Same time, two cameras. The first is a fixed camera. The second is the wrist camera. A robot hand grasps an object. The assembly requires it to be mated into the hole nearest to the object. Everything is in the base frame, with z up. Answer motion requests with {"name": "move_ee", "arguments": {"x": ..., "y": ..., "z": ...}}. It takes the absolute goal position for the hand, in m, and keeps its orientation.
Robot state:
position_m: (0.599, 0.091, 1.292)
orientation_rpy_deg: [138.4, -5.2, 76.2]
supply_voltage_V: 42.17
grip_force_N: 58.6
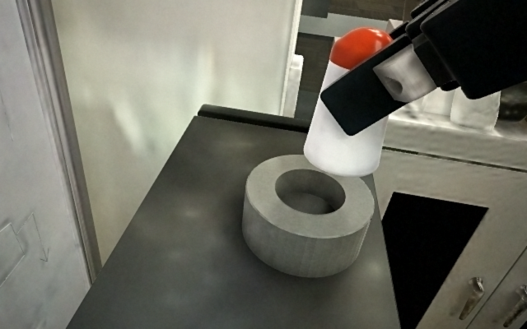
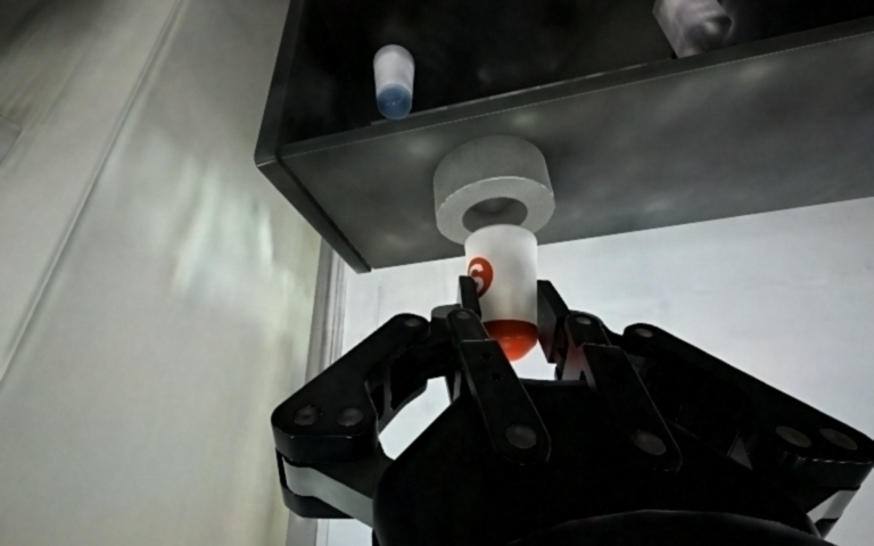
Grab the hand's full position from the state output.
(0.599, 0.091, 1.292)

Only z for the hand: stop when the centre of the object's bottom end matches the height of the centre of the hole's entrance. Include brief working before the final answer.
Now at (0.599, 0.091, 1.292)
Move by (0.000, 0.000, -0.022)
x: 0.599 + 0.000 = 0.599
y: 0.091 + 0.000 = 0.091
z: 1.292 - 0.022 = 1.270
=> {"name": "move_ee", "arguments": {"x": 0.599, "y": 0.091, "z": 1.270}}

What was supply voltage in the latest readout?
42.17 V

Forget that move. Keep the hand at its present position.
{"name": "move_ee", "arguments": {"x": 0.599, "y": 0.091, "z": 1.292}}
